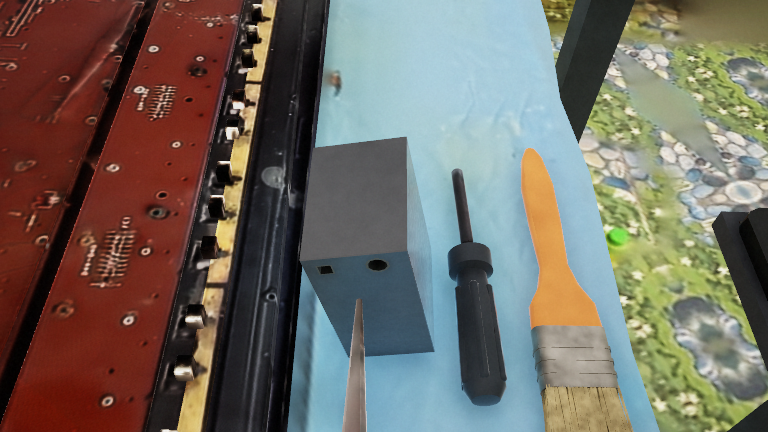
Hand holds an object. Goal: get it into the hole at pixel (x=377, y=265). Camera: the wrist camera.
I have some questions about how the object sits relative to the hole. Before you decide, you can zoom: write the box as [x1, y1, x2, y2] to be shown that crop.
[270, 230, 450, 410]
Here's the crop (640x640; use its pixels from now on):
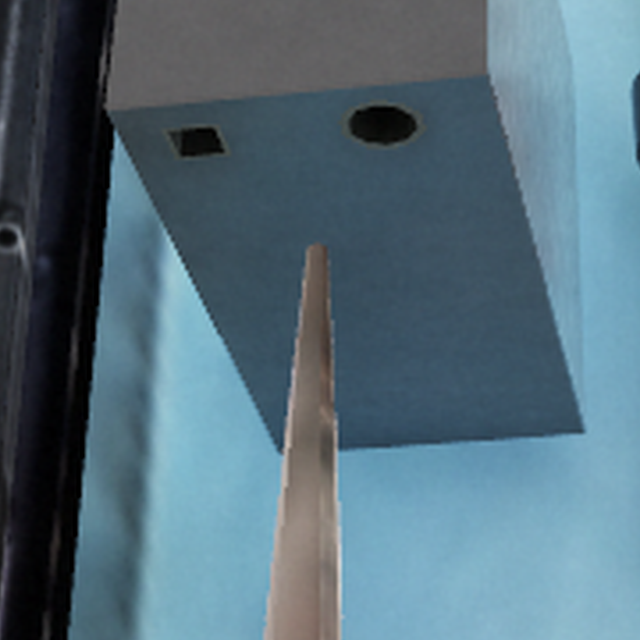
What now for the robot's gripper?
Tilt the object's back end 12 deg to the far side, pivoting on its leading end. Move the object 5.9 mm right and 3.5 mm to the near side. Then guide it straight in.
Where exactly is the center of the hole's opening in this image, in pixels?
(382, 125)
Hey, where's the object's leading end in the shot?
(317, 250)
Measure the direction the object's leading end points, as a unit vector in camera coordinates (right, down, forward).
[0.00, -0.63, 0.77]
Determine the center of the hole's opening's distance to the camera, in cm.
22.9 cm
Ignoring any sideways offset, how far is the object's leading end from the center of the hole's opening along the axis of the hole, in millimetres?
12.5 mm
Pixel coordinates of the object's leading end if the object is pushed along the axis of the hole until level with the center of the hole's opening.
(323, 142)
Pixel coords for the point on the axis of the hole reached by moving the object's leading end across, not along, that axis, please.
(379, 233)
